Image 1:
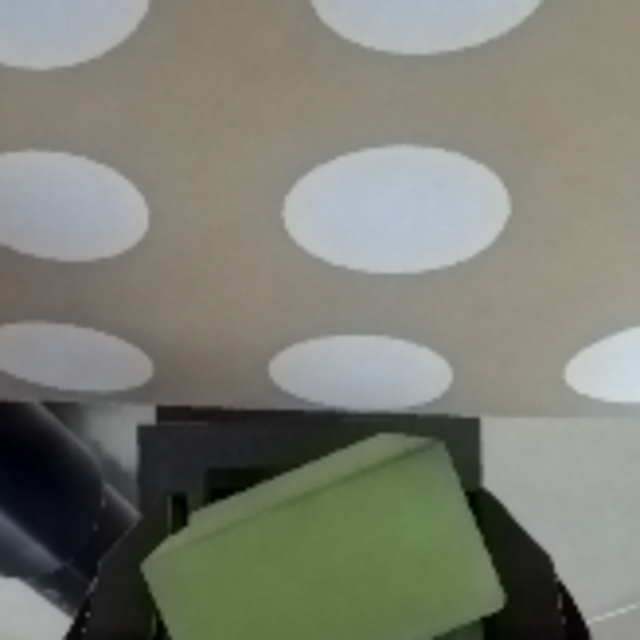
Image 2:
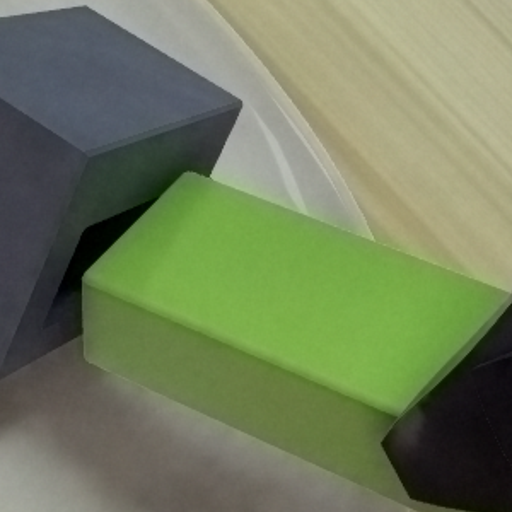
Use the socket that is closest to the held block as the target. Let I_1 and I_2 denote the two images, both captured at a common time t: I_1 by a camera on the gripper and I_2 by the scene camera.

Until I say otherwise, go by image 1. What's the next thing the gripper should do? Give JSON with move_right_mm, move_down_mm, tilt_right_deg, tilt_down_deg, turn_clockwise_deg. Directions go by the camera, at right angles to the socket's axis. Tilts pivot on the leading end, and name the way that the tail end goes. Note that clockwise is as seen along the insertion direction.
{"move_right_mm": 0.4, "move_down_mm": -0.3, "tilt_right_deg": -1, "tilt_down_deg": -12, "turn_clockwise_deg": 22}
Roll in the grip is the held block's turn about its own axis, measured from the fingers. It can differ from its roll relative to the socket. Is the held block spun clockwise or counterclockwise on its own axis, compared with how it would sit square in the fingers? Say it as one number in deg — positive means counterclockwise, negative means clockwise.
22
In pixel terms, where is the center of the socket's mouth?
[314, 528]
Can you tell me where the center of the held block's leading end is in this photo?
[310, 528]
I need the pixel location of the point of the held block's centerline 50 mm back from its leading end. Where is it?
[318, 561]
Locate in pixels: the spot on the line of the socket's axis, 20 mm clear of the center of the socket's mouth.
[315, 496]
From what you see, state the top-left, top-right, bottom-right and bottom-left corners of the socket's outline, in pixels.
[203, 467], [424, 463], [426, 590], [205, 594]
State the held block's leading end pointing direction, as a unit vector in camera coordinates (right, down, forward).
[0.01, -0.14, 0.99]
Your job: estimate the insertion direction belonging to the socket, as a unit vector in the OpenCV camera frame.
[0.03, 0.07, 1.00]
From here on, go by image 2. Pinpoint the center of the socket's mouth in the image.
[116, 254]
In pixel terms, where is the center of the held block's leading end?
[134, 261]
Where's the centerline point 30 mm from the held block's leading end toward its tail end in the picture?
[376, 362]
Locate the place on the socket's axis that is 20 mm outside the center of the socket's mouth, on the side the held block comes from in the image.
[260, 351]
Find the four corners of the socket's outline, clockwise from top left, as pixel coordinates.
[84, 228], [186, 185], [143, 277], [39, 331]
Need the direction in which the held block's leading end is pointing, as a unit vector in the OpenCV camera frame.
[-0.86, -0.35, 0.36]
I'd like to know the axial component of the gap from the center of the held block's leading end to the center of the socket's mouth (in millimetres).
2 mm
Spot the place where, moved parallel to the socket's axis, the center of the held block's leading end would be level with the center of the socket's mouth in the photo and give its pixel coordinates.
[119, 251]
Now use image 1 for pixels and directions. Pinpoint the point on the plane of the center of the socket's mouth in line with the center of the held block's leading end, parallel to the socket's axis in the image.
[310, 531]
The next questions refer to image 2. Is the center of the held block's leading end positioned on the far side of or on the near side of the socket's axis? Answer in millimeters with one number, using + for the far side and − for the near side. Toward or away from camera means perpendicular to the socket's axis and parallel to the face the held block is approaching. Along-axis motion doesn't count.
0
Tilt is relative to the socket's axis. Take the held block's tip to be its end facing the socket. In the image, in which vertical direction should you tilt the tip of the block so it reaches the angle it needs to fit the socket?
Up
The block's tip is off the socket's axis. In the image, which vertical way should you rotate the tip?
Up
